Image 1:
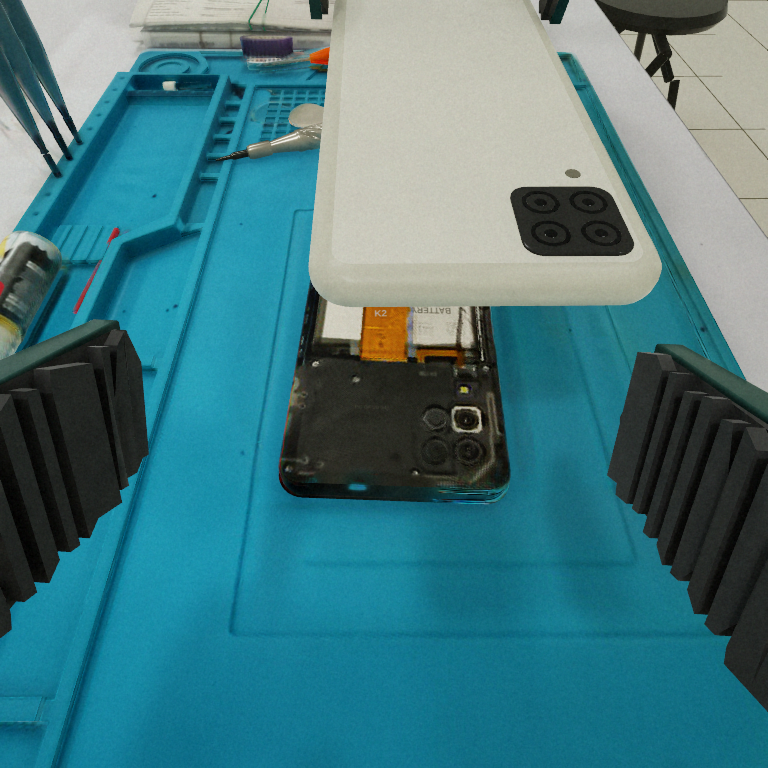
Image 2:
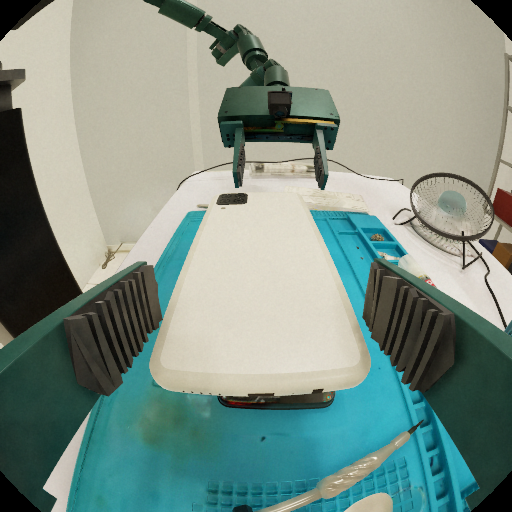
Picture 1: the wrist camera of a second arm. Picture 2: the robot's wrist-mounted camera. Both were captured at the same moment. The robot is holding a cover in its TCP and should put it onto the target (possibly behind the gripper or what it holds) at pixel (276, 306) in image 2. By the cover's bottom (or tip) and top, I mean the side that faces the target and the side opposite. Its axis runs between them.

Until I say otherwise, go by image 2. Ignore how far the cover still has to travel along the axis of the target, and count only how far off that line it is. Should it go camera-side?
No.

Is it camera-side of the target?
Yes.

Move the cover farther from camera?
Yes

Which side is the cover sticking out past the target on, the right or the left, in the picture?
left

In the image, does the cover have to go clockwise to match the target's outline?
Yes.

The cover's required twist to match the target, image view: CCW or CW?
CW

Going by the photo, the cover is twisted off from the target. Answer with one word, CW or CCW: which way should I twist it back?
CW
